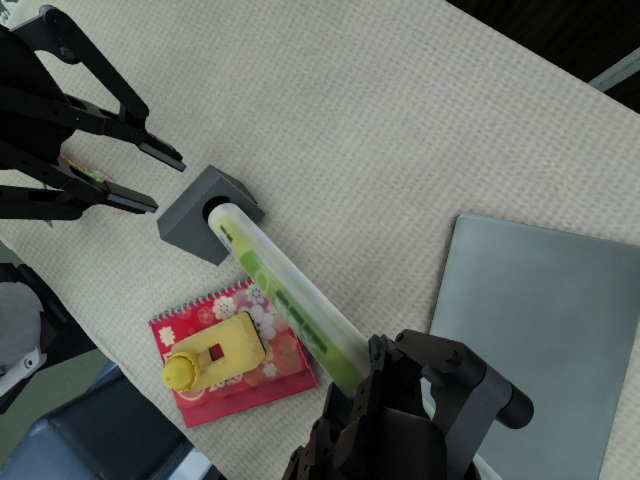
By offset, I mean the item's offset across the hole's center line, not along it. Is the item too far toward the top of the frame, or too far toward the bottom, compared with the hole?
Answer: Too far toward the bottom
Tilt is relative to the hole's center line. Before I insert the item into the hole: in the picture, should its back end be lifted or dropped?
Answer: Lifted
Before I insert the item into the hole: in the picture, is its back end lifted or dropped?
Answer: Dropped
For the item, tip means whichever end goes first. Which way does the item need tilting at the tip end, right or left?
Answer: Right
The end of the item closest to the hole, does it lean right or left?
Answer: It leans left.
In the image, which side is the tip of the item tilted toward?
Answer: Left
